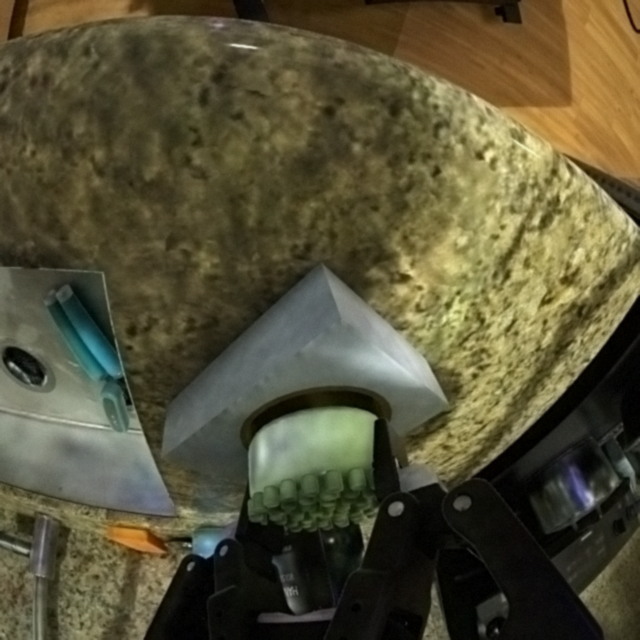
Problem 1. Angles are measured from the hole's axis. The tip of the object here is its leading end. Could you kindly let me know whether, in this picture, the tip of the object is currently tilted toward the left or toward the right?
The tip is tilted toward the right.

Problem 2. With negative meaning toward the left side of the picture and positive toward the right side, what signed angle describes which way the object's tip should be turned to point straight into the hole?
-1.7°

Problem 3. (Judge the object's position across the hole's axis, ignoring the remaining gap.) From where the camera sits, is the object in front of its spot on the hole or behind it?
behind

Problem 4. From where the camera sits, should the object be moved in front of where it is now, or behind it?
in front
